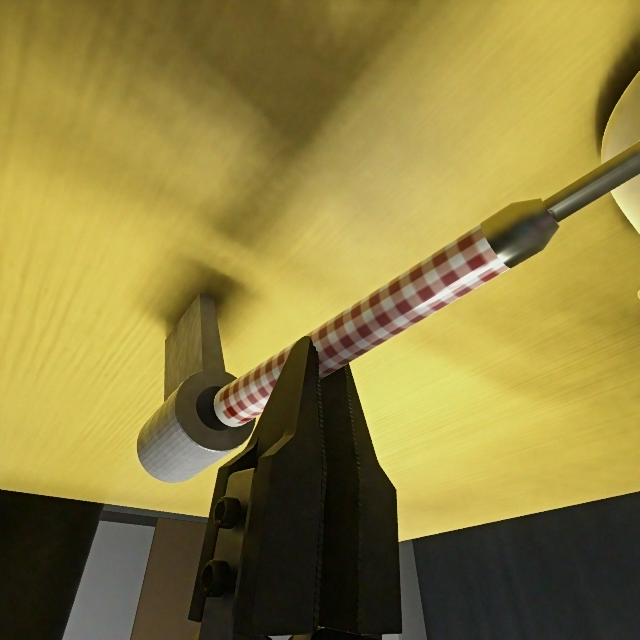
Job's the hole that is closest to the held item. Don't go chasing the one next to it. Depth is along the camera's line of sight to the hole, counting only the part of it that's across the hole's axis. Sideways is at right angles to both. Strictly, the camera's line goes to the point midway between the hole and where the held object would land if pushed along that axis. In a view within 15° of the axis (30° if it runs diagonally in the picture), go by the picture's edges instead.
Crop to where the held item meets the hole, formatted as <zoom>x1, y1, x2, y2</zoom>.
<zoom>150, 350, 280, 480</zoom>
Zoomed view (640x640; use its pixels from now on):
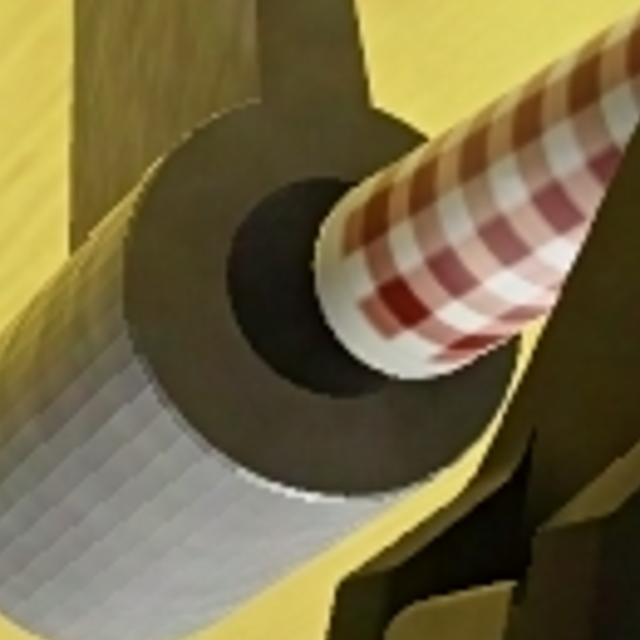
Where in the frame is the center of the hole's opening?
[338, 284]
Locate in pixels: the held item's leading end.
[393, 285]
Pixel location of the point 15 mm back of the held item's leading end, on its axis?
[513, 211]
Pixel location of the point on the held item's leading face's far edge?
[455, 233]
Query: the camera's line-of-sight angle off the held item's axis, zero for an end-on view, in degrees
36
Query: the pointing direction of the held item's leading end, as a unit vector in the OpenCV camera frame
[-0.66, 0.46, 0.59]
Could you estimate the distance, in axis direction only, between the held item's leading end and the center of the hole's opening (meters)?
0.0122
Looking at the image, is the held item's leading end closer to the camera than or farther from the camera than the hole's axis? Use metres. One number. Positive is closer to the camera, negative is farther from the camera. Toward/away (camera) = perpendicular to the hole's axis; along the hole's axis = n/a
0.0046
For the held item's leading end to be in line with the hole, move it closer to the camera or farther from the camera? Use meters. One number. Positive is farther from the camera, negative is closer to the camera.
0.0046
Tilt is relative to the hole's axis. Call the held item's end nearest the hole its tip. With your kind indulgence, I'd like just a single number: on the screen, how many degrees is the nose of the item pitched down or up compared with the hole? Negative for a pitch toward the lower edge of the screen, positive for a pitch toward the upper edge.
+5°
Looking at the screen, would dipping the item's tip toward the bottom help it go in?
Yes
